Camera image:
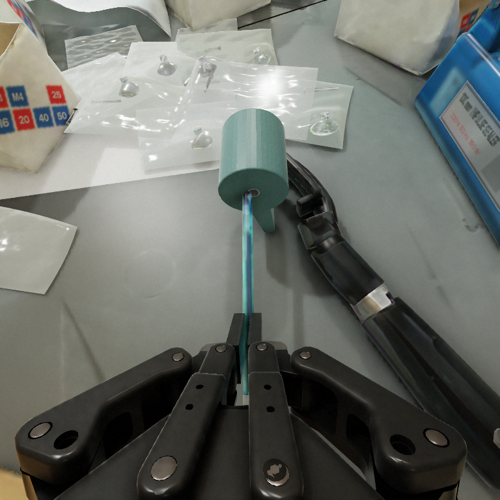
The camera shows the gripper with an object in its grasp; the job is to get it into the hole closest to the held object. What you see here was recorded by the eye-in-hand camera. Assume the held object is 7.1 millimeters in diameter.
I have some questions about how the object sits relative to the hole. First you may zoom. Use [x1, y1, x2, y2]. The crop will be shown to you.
[200, 150, 300, 250]
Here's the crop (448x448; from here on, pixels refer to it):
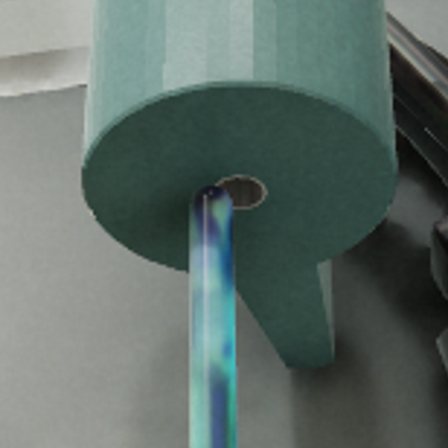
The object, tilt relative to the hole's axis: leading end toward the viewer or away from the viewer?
toward
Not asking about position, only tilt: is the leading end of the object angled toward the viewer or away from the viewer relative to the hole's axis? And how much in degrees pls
toward, 5 deg
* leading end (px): [211, 194]
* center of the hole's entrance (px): [239, 193]
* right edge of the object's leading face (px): [231, 194]
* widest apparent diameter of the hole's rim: 50 px
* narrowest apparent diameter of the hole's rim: 30 px
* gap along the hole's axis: 0.3 mm
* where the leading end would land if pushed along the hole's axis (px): [211, 193]
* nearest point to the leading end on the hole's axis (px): [239, 194]
